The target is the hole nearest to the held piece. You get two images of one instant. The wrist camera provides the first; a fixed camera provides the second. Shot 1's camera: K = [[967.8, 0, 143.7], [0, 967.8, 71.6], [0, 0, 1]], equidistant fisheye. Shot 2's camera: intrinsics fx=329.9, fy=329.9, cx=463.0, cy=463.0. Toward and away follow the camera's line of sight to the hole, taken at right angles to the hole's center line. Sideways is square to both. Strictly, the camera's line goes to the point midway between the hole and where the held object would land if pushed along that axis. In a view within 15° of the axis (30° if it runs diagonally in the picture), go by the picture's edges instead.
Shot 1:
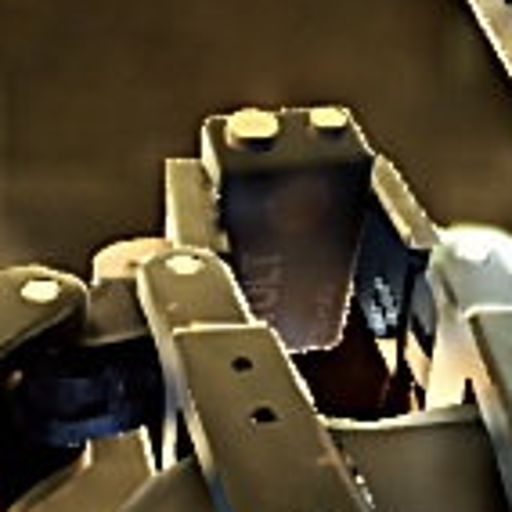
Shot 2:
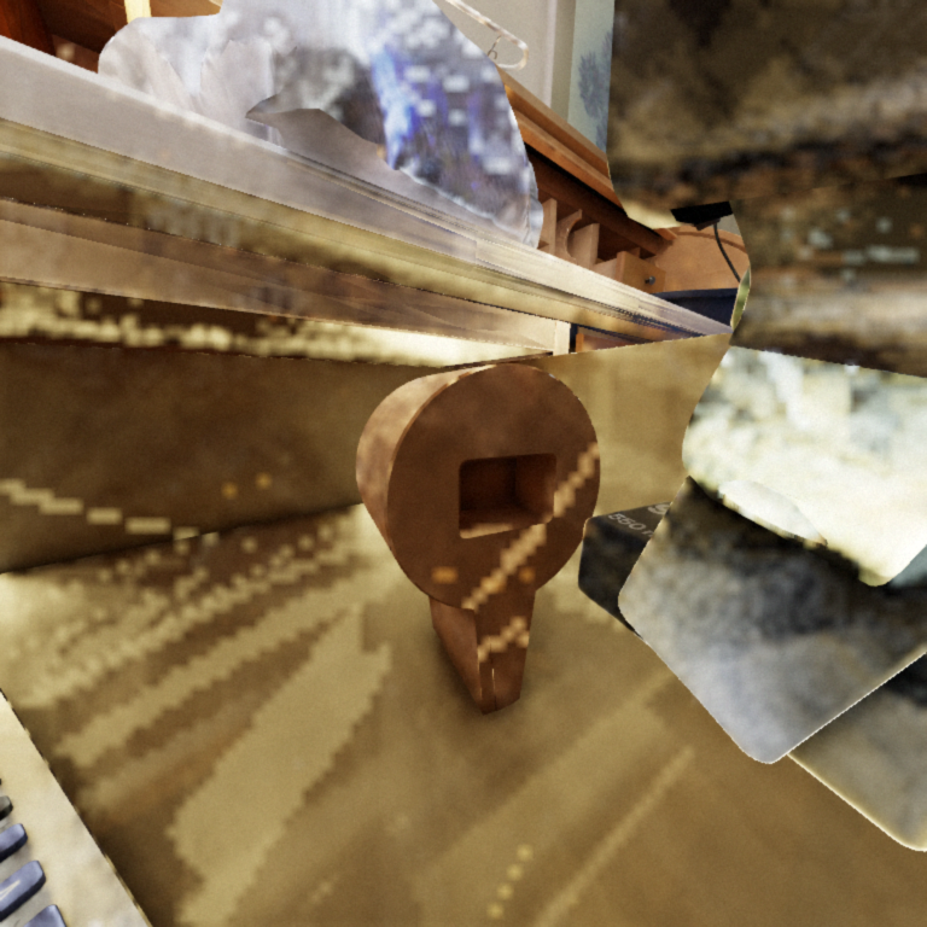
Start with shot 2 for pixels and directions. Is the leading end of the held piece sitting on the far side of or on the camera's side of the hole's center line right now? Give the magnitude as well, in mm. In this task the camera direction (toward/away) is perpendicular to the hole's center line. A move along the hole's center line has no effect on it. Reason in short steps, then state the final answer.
Shot 2: leading end at [621, 541], hole at [510, 493]
Shot 1: leading end at [265, 326], hole at [345, 403]
Let g be the gap along the axis, d the offset away from shot 2's camera, and s the offset downward in shot 2
s ≈ -0.6 mm
In shot 2 it looks 26.3 mm out along the axis: 0.61 g + 0.8 d = 26.3
In shot 1 it looks -18.8 mm across the axis (right is positive): -1.0 d - 0.02 s = -18.8
Solving: g = 18.4 mm, d = 18.8 mm
Answer: far side, 18.8 mm
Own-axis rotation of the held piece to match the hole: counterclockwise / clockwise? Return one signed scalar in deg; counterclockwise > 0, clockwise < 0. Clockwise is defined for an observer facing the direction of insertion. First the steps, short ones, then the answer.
Across its leading end, its midline runs from [616, 575] to [627, 506]
Matched to the hole, that would run from [615, 575] to [627, 505]
So it's rolled about 1° counterclockwise
Answer: -1
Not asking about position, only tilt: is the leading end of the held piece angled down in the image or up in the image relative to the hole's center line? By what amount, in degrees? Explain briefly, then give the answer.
Leading end at [621, 541]
30 mm back along its center line: [800, 636]
If it were straight, that would be at [805, 624]
The difference has a component of 13.4 px down in the image
At about 7.13 px/mm, that's 13.4 / 7.13 = 1.9 mm
Its back end leans asin(1.9 / 30) = 4° that way, so its leading end points up in the image
Answer: up, 4 degrees
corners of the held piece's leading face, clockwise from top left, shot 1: [191, 303], [317, 289], [341, 349], [208, 366]
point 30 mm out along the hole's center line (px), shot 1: [371, 308]
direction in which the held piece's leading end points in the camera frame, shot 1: [-0.01, 0.85, 0.52]
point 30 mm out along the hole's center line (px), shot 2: [613, 541]
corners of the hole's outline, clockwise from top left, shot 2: [459, 460], [557, 452], [552, 521], [458, 540]
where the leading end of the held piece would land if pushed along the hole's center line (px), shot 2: [562, 515]
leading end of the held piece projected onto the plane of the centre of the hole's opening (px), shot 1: [256, 383]
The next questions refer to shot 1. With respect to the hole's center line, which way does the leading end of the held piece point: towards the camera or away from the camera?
towards
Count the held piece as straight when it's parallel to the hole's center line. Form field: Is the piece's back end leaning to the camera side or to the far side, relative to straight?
The back end leans 4° to the far side.
